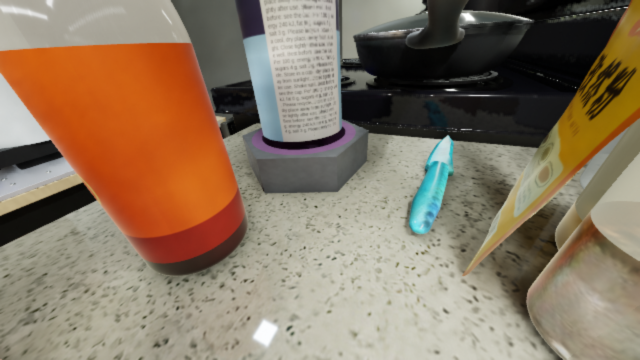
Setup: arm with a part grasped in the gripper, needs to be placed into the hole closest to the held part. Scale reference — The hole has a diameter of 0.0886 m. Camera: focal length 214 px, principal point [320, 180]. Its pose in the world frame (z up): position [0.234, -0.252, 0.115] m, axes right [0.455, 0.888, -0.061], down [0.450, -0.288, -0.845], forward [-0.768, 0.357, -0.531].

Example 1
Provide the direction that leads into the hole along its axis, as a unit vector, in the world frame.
[0.00, 0.00, -1.00]

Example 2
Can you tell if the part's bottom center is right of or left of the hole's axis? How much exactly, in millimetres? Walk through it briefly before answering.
Bottom at [302, 128], hole at [303, 132]
Gap along the axis ≈ 4.1 mm
Pushed straight in, it lands at [303, 132]
Its miss has a component of 0.8 px left
Scale that way ≈ 0.93 px/mm
Offset = 0.8 / 0.93 = 0.9 mm
Answer: Left, 0.9 mm

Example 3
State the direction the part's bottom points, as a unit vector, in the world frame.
[0.04, -0.01, -1.00]

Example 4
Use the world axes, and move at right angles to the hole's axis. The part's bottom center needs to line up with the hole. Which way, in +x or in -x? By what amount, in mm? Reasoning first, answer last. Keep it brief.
Move right ≈ 0.9 mm, along [0.36, 0.93, 0.00]
Move away from the camera ≈ -2.0 mm, along [-0.93, 0.36, 0.00]
x: 0.9 × 0.36 + -2.0 × -0.93 = 2.2 mm
Answer: +x, 2.2 mm

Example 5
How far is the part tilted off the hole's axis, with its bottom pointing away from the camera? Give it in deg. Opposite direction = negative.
-3

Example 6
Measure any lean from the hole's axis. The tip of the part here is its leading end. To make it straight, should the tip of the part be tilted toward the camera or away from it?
The tip should be tilted 3° away from the camera.
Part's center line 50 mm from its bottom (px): [297, 77]
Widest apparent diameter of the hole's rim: 84 px
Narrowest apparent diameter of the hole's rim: 29 px
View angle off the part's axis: 74 degrees
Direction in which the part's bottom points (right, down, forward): [0.07, 0.87, 0.49]
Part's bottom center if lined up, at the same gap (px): [303, 128]
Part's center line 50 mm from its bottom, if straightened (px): [297, 77]
